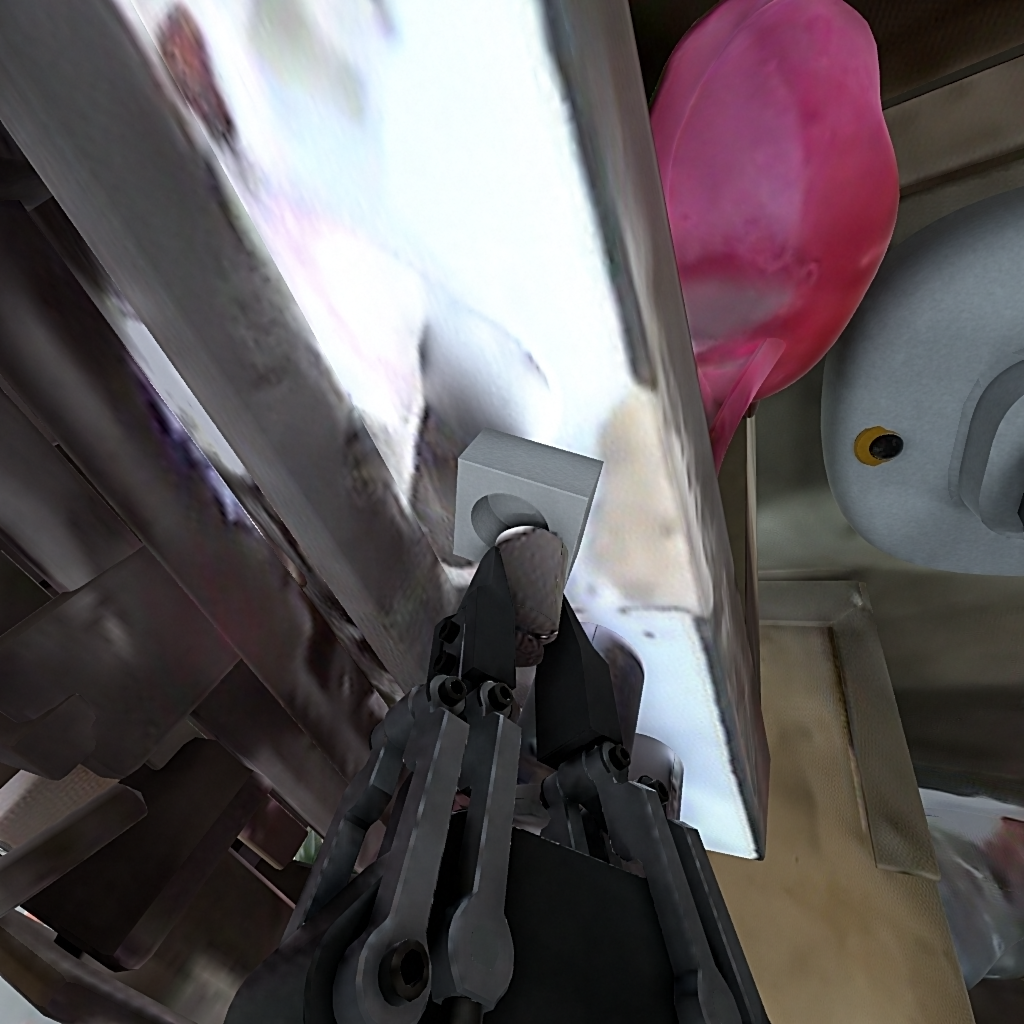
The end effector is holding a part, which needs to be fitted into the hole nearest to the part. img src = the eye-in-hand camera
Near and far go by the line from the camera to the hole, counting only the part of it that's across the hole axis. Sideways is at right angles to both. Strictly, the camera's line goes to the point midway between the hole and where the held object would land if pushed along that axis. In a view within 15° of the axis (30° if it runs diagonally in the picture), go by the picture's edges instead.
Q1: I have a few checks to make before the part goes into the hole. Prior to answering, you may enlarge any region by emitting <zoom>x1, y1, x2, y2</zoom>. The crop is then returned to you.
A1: <zoom>410, 420, 670, 680</zoom>
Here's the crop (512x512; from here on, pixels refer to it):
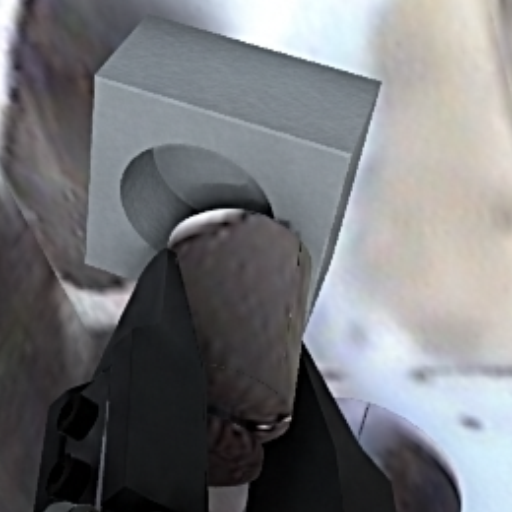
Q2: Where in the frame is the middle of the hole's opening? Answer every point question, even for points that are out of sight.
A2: (195, 210)
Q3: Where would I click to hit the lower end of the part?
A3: (241, 246)
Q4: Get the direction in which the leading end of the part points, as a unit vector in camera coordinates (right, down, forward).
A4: [0.19, -0.72, 0.66]
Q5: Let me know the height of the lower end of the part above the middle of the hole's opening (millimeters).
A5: 4.7 mm
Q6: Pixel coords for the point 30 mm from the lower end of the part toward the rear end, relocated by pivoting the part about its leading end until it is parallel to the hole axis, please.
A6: (184, 362)
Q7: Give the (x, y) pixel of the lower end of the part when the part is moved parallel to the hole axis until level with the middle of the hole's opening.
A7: (249, 231)
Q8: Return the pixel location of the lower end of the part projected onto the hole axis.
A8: (187, 225)
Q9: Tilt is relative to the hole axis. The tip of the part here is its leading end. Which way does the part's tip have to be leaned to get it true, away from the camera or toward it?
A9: Away
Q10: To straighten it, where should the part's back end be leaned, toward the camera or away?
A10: It should be leaned toward the camera.
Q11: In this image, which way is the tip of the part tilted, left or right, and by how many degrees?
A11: Left, 11.6 degrees
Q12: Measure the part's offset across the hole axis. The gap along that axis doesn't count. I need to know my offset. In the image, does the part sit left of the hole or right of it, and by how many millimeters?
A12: Right of it, 10.8 mm
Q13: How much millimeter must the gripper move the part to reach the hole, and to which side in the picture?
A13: 10.8 mm to the left
